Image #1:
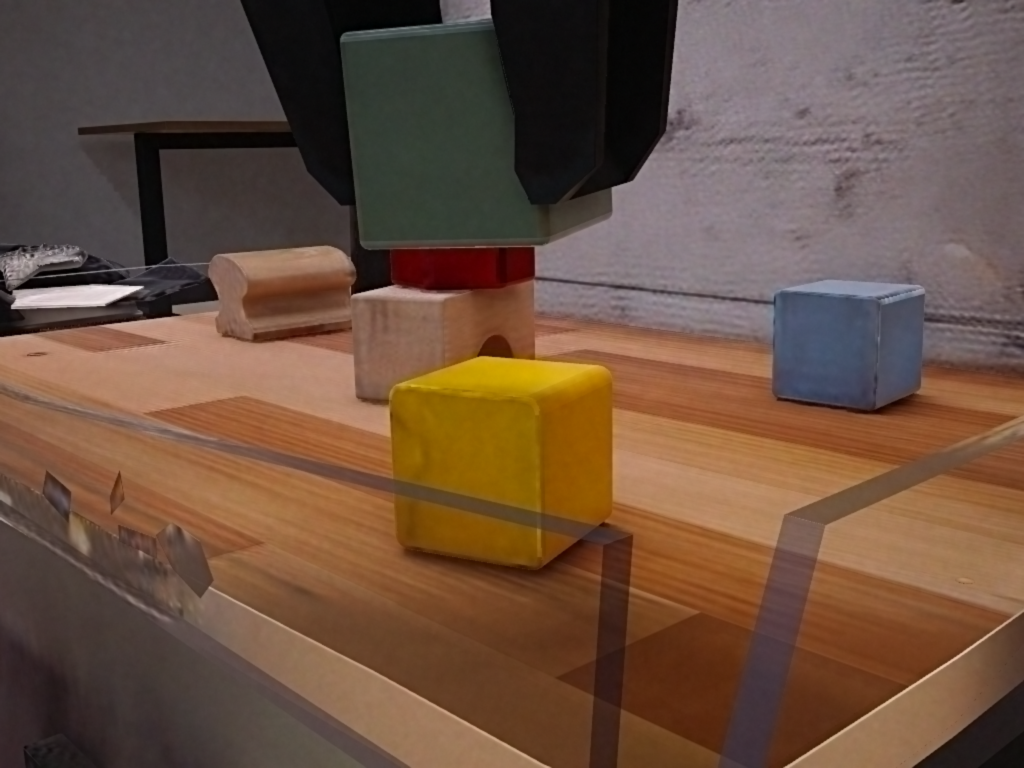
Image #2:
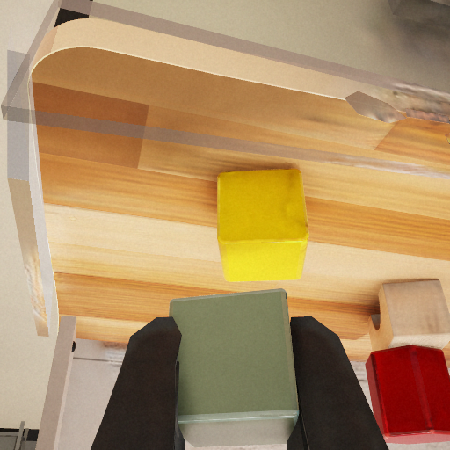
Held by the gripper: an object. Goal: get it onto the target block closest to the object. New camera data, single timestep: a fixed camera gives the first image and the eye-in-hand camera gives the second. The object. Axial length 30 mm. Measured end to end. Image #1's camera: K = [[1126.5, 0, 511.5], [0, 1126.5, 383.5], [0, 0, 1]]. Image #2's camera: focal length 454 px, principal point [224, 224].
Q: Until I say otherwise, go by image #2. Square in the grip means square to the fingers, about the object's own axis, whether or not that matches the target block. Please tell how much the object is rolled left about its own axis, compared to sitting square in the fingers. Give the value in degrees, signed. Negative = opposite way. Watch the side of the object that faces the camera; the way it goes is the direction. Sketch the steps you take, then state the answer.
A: Across its leading end, its midline runs from [182, 319] to [288, 311]
Square in the fingers, that would run from [180, 316] to [288, 315]
So it's rolled about 9° left
=> 9
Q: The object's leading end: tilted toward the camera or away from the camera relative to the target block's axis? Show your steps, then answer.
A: Leading end at [234, 315]
30 mm back along its center line: [237, 433]
If it were straight, that would be at [236, 435]
The difference has a component of 1.3 px toward the camera
At about 0.61 px/mm, that's 1.3 / 0.61 = 2.1 mm
Its tail end leans asin(2.1 / 30) = 4° that way, so its leading end points away from the camera
=> away
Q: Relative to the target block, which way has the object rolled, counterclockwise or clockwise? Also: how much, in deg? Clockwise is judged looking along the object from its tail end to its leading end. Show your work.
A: Across its leading end, its midline runs from [182, 319] to [288, 311]
Matched to the target block, that would run from [181, 317] to [288, 313]
So it's rolled about 5° counterclockwise
=> counterclockwise, 5°
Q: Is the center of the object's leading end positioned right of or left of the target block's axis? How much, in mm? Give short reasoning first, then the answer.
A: Leading end at [234, 315], target block at [263, 263]
Gap along the axis ≈ 25.5 mm
Pushed straight on, it lands at [233, 235]
Its miss has a component of 29.0 px left
Scale that way ≈ 3.11 px/mm
Offset = 29.0 / 3.11 = 9.3 mm
=> left, 9.3 mm
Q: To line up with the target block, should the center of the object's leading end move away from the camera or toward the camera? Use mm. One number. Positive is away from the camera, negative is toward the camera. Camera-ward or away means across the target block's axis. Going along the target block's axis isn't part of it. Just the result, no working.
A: 19.3
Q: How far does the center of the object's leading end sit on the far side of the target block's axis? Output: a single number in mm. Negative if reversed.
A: -19.3
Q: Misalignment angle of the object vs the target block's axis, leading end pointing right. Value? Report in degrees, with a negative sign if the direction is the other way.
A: 0
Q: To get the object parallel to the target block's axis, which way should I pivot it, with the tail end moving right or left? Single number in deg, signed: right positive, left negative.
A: 0
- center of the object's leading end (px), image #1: [491, 235]
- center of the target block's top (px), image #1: [503, 373]
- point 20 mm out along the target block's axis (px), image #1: [500, 258]
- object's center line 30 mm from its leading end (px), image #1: [478, 27]
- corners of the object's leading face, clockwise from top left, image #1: [357, 251], [447, 223], [615, 221], [547, 251]
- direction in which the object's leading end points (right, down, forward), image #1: [0.06, 0.96, 0.26]
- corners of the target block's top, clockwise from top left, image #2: [218, 243], [309, 240], [301, 280], [224, 283]
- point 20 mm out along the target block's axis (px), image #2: [266, 320]
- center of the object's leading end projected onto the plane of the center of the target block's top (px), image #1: [495, 400]
